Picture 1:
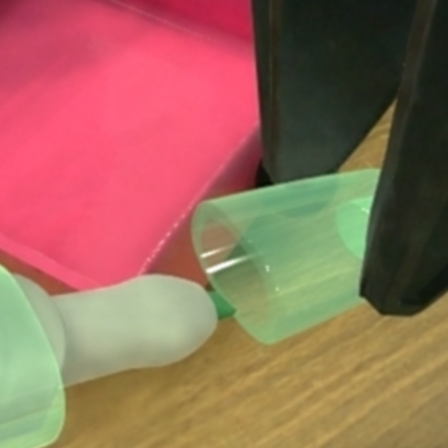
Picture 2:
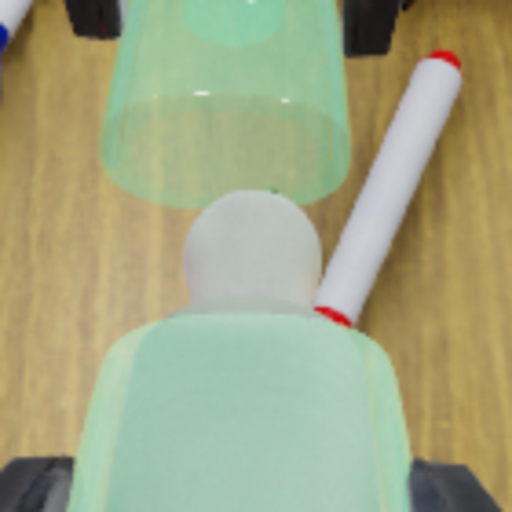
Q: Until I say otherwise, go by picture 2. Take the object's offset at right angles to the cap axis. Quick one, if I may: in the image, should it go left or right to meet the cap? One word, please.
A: left

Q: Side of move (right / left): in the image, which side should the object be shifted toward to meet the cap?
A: Left

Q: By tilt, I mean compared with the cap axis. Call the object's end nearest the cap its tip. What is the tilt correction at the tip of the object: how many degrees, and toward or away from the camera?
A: 10° toward the camera

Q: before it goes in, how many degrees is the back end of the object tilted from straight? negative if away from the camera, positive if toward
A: +10°

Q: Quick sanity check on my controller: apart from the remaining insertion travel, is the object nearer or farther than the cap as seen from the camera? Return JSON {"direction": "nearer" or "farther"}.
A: {"direction": "farther"}

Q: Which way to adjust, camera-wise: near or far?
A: Near.
